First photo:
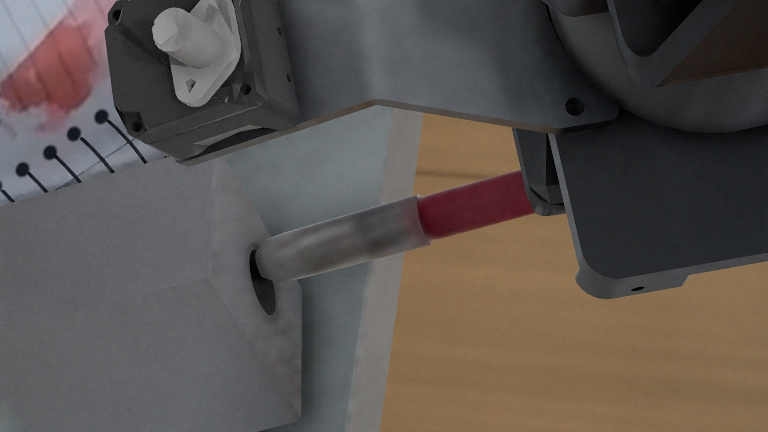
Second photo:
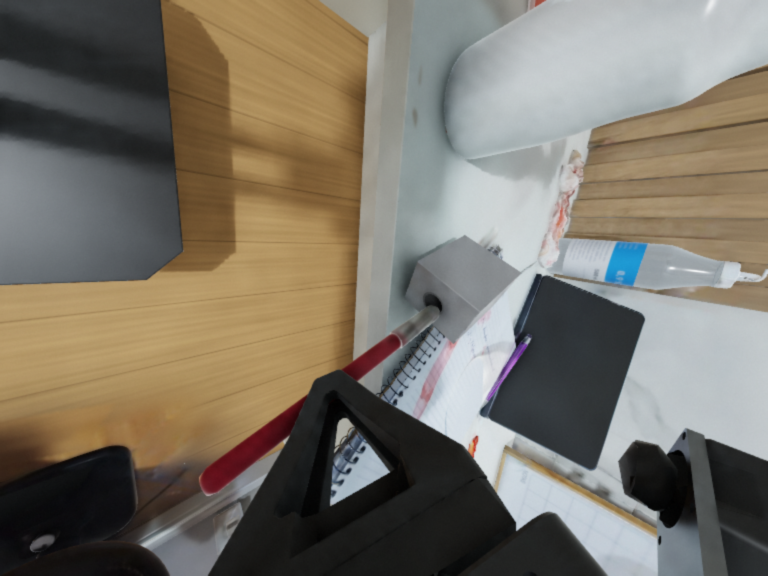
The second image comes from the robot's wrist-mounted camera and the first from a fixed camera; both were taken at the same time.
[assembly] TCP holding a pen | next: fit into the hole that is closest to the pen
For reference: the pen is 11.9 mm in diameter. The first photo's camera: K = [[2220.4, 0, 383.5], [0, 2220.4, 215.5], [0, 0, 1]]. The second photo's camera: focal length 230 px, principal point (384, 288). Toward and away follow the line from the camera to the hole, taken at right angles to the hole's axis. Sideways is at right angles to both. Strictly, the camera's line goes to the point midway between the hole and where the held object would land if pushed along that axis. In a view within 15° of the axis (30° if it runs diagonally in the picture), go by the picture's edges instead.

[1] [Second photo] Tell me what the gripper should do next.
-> Move the pen 5 mm up in the image. Then push it straight in.
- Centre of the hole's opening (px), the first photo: (262, 282)
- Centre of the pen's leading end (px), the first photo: (258, 265)
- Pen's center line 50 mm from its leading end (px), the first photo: (463, 208)
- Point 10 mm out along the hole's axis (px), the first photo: (302, 271)
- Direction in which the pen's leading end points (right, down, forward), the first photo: [-0.94, 0.26, 0.23]
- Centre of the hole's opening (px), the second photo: (433, 303)
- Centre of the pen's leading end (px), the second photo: (436, 309)
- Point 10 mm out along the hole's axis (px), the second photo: (424, 310)
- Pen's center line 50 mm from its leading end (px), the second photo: (385, 348)
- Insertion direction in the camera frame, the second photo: [0.73, -0.43, 0.53]
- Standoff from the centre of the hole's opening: 1 mm
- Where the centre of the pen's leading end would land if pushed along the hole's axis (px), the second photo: (437, 308)
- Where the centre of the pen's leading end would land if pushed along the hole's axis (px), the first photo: (255, 265)
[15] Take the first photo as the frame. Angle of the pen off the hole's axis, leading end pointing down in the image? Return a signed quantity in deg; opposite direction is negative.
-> -0.2
